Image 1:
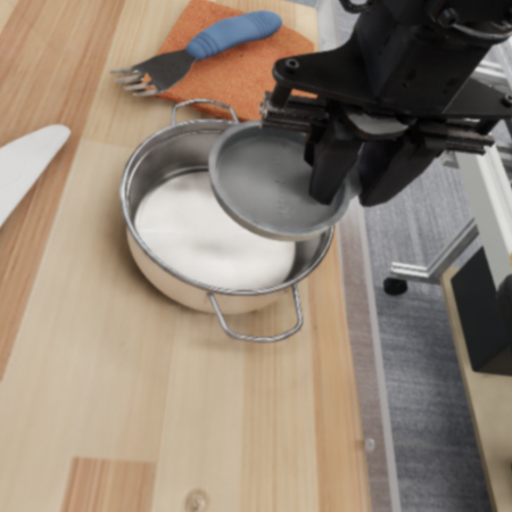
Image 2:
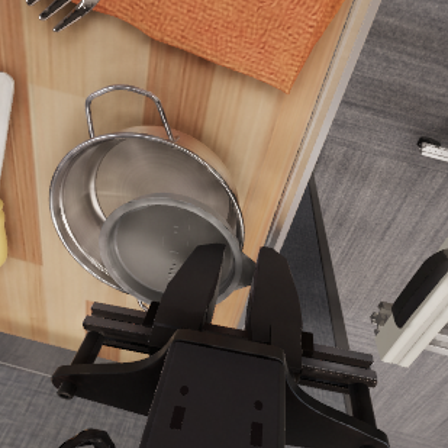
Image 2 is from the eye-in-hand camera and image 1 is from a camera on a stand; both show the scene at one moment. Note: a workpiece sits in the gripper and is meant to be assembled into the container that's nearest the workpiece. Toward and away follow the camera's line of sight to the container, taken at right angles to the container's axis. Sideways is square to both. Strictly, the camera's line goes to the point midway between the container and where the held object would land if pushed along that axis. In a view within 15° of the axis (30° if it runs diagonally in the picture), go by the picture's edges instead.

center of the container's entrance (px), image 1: (232, 195)
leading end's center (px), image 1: (277, 184)
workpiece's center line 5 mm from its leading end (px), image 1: (280, 177)
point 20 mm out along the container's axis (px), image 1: (243, 166)
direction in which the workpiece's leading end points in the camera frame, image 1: [-0.29, 0.67, 0.68]
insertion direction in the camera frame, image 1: [-0.29, 0.67, 0.68]
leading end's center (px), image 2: (174, 249)
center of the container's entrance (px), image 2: (144, 229)
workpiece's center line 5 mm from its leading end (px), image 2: (171, 256)
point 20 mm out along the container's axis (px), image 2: (130, 254)
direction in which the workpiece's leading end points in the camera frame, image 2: [0.14, -0.52, 0.84]
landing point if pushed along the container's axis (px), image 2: (179, 235)
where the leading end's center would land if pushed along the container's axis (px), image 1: (270, 199)
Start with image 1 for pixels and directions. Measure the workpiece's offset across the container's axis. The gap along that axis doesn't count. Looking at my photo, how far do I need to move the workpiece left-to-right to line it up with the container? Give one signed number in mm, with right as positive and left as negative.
-16.3 mm
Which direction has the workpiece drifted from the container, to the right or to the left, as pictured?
It has drifted to the right.
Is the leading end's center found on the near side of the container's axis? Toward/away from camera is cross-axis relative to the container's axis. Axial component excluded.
no
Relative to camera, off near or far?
Far
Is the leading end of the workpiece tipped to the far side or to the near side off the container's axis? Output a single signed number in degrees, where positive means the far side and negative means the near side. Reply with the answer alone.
0
